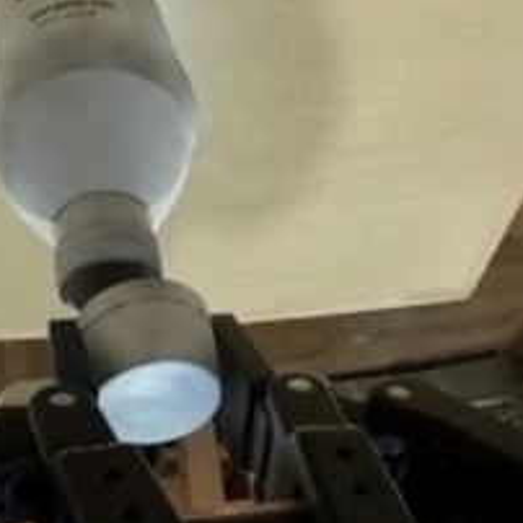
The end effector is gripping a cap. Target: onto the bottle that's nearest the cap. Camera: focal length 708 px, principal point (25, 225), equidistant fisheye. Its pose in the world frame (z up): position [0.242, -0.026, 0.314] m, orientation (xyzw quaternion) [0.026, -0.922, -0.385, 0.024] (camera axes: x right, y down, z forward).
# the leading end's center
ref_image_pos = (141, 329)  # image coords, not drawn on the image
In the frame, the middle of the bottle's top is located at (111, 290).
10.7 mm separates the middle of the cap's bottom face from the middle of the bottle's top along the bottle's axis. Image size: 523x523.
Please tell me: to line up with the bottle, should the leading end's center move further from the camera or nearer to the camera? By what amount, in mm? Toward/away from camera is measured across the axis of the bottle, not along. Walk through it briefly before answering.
Leading end at (141, 329), bottle at (111, 290)
Gap along the axis ≈ 10.7 mm
Pushed straight on, it lands at (136, 294)
Its miss has a component of 8.0 px further from the camera
Scale that way ≈ 2.54 px/mm
Offset = 8.0 / 2.54 = 3.1 mm
Answer: 3.1 mm nearer

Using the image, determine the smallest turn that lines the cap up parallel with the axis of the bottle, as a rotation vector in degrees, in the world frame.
[-8, -1, 0]

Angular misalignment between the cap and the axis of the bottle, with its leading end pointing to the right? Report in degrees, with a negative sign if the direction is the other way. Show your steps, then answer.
Leading end at (141, 329)
20 mm back along its center line: (154, 394)
If it were straight, that would be at (152, 402)
The difference has a component of 2.5 px to the right
At about 4.58 px/mm, that's 2.5 / 4.58 = 0.5 mm
Its tail end leans asin(0.5 / 20) = 1° that way, so its leading end points to the left
Answer: -1

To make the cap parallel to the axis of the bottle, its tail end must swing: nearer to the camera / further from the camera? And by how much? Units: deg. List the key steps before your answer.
If it were straight, the cap would be seen about 55° from end-on
It's seen about 47° from end-on
Its tail end leans 55 - 47 = 8° nearer to the camera, so its leading end points further from the camera
Answer: 8 degrees further

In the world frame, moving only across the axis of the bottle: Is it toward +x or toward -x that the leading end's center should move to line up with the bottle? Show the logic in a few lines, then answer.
Move to the right ≈ -5.9 mm, along [-0.97, -0.26, 0.00]
Move further from the camera ≈ -3.1 mm, along [-0.26, 0.97, 0.00]
x: -5.9 × -0.97 + -3.1 × -0.26 = 6.5 mm
Answer: +x
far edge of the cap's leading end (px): (147, 373)
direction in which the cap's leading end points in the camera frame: [-0.02, -0.60, 0.80]
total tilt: 8 degrees
